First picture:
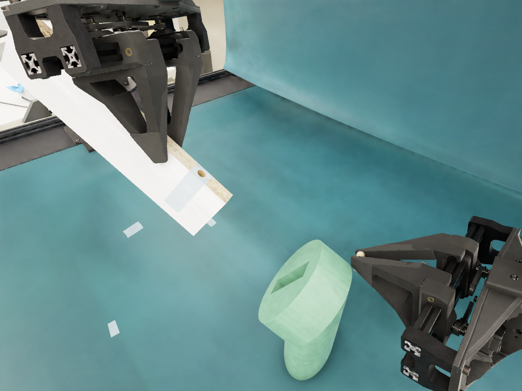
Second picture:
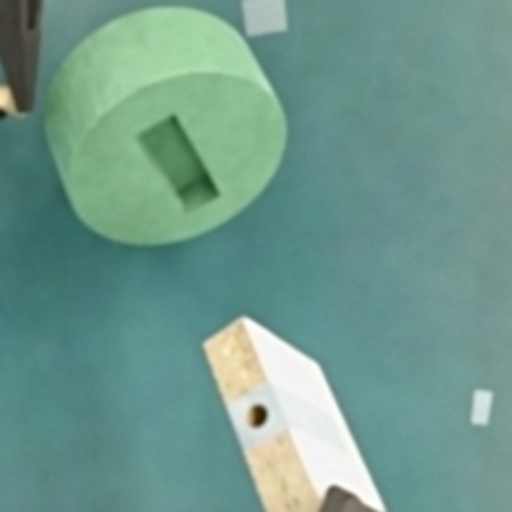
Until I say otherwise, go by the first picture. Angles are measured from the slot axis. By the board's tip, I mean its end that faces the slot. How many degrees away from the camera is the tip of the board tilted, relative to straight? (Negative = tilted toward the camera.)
3°
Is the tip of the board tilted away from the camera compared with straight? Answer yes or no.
yes
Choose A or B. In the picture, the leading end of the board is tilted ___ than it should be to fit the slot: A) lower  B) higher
A
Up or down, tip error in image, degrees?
Down 3°
